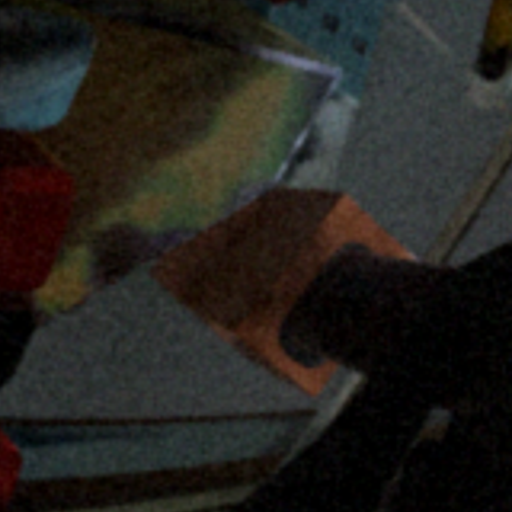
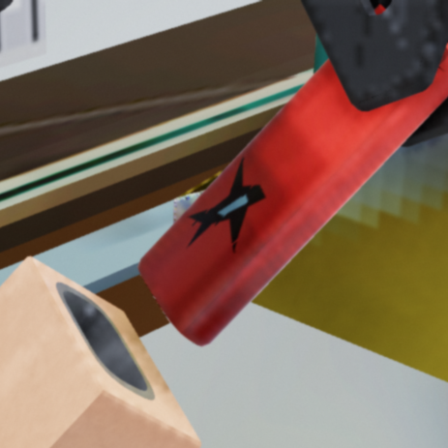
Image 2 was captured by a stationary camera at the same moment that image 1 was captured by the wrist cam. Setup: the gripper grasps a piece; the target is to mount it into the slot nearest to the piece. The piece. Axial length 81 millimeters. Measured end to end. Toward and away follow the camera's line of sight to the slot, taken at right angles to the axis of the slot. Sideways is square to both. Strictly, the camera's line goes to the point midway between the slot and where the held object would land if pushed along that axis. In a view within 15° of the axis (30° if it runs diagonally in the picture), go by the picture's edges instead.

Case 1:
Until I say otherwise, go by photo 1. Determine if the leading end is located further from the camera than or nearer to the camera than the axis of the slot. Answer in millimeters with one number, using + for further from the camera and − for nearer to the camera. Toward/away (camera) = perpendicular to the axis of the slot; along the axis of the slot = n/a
-7.4

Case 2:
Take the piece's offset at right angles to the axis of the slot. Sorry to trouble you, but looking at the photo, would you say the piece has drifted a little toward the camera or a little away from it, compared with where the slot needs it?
toward

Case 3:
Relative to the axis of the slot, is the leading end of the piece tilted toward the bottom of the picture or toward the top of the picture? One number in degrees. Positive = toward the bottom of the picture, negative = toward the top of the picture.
0

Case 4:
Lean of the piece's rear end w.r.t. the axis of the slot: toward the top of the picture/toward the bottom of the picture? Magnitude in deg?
0°
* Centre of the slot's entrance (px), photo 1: [333, 304]
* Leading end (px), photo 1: [326, 298]
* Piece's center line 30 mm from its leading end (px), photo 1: [397, 319]
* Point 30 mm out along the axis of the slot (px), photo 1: [401, 326]
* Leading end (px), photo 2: [167, 307]
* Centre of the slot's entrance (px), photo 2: [104, 339]
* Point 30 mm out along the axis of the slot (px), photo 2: [219, 216]
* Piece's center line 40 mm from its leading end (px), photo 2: [321, 145]
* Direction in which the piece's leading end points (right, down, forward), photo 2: [-0.68, 0.71, 0.16]
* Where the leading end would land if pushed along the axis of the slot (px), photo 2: [129, 349]
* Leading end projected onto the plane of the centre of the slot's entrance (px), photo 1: [305, 291]

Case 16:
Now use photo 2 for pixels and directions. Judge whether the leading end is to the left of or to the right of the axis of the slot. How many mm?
Right, 4.4 mm

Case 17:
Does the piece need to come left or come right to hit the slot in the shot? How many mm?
Left, 4.4 mm
